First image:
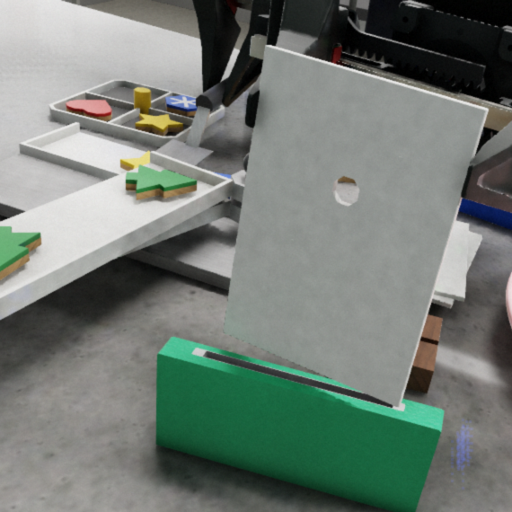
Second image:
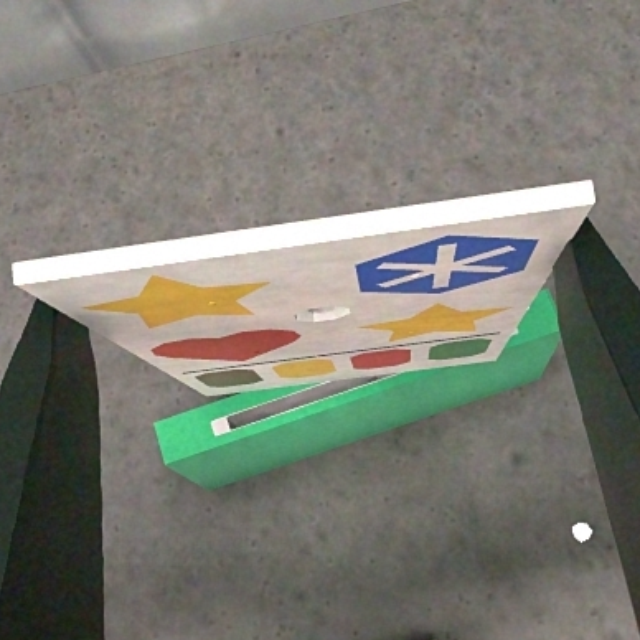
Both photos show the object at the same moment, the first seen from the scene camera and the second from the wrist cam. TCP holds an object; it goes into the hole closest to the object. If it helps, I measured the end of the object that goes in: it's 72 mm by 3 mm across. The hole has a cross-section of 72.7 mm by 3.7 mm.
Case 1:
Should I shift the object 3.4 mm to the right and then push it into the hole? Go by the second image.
No. Swing the object's rear end 7° away from the viewer, pivoting on its bottom. Roll it 12° anticlockwise, as seen from its rear end. Then make that move, and slide it straight in.
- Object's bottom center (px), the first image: (308, 367)
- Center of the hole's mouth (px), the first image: (297, 378)
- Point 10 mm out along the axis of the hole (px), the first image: (301, 357)
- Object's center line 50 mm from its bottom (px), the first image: (336, 241)
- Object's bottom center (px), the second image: (348, 373)
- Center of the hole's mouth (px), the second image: (363, 377)
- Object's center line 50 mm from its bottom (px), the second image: (330, 329)
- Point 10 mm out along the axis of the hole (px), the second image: (360, 366)
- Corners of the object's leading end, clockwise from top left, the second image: (206, 384), (493, 348), (495, 360), (207, 396)
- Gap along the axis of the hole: 7.0 mm
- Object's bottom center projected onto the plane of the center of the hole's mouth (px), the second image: (350, 380)
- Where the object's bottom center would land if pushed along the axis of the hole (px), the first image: (306, 381)
